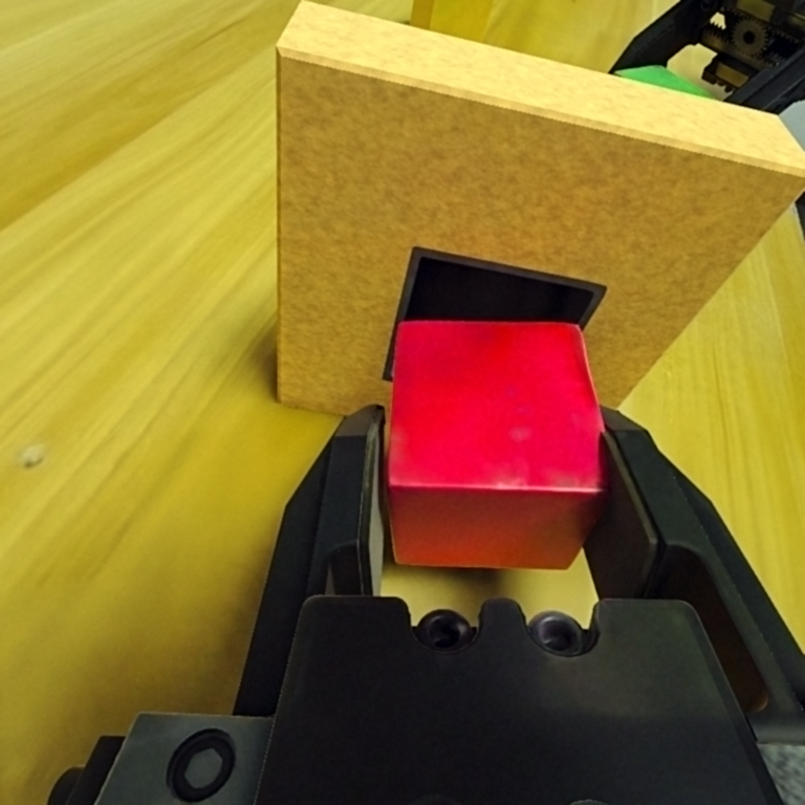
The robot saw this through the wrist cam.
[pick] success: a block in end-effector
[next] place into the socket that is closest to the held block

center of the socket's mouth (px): x=483, y=338
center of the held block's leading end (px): x=481, y=378
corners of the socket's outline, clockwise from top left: x=420, y=256, x=598, y=291, x=530, y=401, x=389, y=376
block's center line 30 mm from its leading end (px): x=486, y=492
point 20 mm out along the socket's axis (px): x=484, y=403
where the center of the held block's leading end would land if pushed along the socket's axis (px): x=480, y=349

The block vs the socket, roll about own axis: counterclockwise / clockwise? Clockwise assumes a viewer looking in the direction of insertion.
counterclockwise

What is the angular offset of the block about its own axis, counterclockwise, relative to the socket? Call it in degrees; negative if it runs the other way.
12

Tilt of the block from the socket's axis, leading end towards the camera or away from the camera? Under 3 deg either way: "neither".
neither

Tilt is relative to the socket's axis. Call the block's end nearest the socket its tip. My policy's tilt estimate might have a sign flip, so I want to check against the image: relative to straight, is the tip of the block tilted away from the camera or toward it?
The tip is tilted toward the camera.

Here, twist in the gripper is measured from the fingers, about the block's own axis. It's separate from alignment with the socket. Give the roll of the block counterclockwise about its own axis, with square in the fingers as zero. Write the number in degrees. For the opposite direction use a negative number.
-2

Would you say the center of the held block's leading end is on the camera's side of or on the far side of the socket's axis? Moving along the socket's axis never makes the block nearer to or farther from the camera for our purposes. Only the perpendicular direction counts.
far side

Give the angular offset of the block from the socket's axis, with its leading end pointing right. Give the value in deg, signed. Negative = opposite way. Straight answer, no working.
-1
